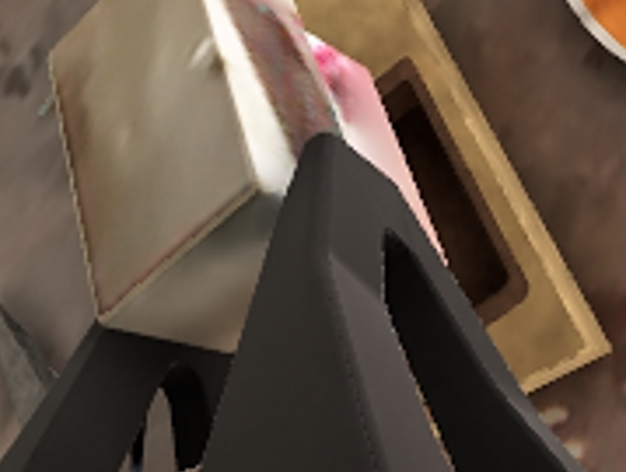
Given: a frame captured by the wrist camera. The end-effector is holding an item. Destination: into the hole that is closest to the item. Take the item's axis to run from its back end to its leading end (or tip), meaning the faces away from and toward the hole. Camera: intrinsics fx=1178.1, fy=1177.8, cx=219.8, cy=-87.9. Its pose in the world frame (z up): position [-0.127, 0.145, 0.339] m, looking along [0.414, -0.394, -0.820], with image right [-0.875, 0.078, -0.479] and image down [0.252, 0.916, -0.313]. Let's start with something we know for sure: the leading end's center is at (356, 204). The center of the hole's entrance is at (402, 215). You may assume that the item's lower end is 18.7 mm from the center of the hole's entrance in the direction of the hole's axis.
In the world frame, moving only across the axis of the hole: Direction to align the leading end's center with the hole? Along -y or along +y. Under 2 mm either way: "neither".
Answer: neither

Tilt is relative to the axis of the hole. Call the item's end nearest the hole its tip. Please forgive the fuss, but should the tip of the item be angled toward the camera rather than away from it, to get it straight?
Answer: No

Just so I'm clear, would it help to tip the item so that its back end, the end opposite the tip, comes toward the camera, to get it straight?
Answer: Yes

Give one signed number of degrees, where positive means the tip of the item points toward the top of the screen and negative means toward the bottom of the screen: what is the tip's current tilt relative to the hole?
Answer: -2.0

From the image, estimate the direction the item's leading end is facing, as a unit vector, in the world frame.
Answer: [-0.19, 0.12, -0.97]

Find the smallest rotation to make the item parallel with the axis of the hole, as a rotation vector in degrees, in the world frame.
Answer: [-7, -11, 0]

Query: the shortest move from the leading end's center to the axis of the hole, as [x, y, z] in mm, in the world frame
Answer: [-0.4, -0.1, 0.0]
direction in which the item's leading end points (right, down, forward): [0.64, 0.37, 0.67]
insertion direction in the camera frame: [0.48, 0.31, 0.82]
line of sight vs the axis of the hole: 21.0 degrees
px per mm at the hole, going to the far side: 5.8
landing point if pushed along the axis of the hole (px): (399, 216)
